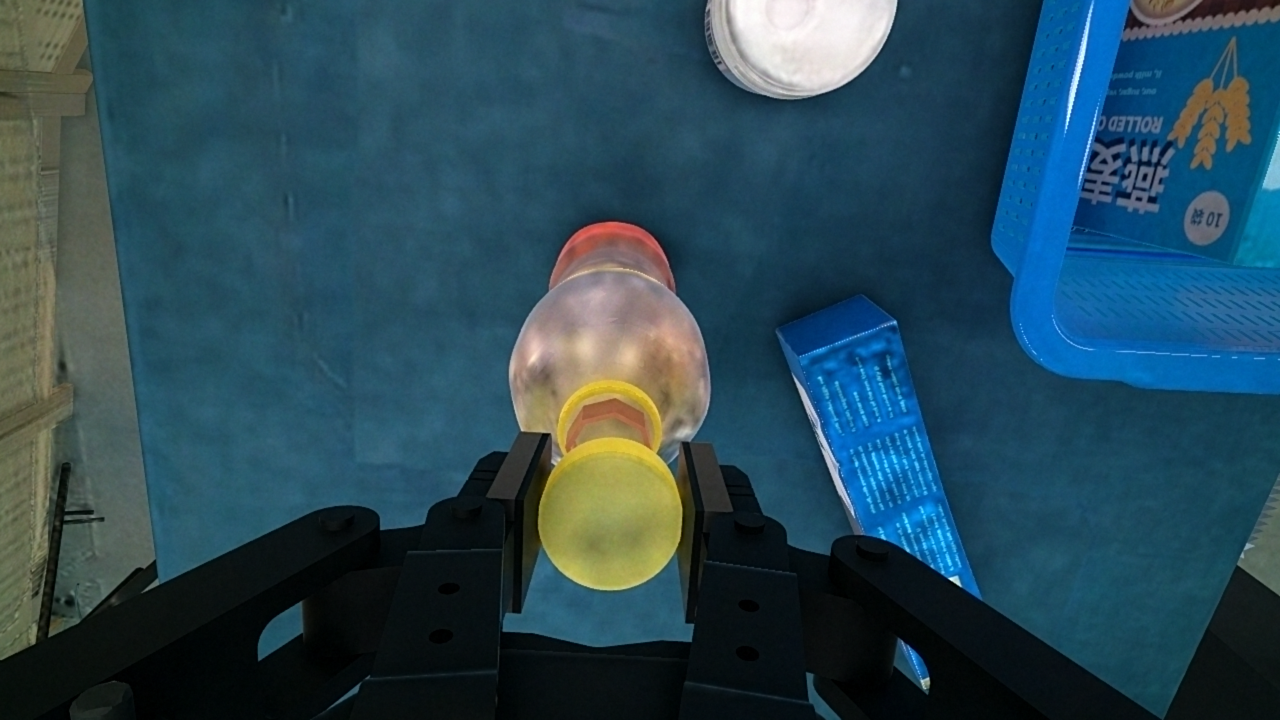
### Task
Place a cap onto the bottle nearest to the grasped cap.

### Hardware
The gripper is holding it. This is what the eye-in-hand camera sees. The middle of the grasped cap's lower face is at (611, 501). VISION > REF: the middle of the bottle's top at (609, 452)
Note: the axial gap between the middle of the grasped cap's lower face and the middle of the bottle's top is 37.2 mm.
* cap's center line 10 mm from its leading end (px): (610, 516)
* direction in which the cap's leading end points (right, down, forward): [-0.03, -0.11, 0.99]
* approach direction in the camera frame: [-0.03, -0.34, 0.94]
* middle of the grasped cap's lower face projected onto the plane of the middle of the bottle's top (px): (612, 428)

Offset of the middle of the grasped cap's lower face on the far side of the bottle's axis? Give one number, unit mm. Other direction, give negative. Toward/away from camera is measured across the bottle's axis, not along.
-7.1

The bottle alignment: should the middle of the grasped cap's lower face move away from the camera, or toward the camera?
away

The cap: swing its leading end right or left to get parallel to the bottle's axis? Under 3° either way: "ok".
ok

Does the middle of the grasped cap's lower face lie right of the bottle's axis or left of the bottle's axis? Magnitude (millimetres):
right, 0.7 mm

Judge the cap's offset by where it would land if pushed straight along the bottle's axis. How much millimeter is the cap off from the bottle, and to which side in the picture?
0.7 mm to the right

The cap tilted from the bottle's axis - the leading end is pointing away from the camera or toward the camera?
away

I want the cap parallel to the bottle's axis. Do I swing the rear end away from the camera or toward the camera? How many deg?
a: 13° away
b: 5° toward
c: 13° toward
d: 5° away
a
